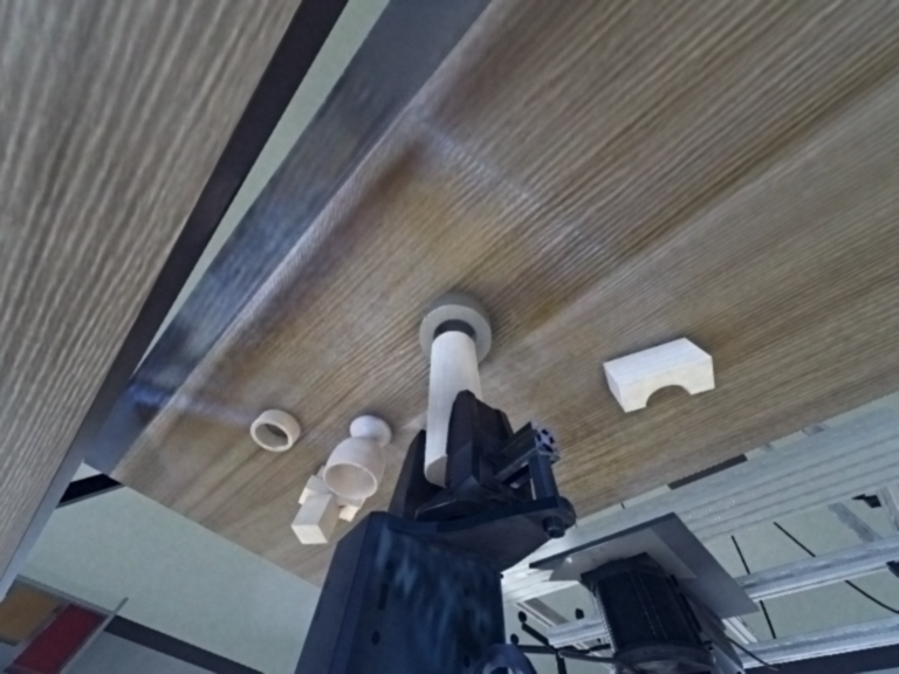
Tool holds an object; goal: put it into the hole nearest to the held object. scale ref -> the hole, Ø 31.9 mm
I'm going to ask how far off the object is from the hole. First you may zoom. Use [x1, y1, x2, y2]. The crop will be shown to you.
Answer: [400, 260, 530, 390]
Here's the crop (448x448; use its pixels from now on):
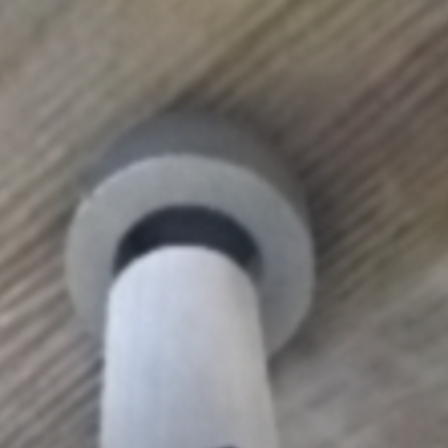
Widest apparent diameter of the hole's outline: 153 px
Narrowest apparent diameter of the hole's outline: 135 px
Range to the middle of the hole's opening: 20.7 cm
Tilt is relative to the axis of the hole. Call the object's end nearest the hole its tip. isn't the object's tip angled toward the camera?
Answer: yes
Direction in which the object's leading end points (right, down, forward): [-0.02, -0.56, 0.83]
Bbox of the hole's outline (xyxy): [112, 204, 264, 340]
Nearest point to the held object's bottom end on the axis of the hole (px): (186, 293)
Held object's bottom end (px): (182, 307)
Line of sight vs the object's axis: 36 degrees
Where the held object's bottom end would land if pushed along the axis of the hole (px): (184, 288)
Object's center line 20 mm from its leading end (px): (185, 371)
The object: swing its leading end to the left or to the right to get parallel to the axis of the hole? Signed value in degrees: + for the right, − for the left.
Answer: 6
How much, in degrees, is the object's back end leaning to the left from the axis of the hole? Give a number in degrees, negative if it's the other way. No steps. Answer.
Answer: -6
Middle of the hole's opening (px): (188, 274)
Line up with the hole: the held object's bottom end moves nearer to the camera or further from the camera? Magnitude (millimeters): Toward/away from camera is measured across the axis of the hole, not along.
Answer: 3.4 mm nearer
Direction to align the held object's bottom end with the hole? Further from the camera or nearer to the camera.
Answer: Nearer
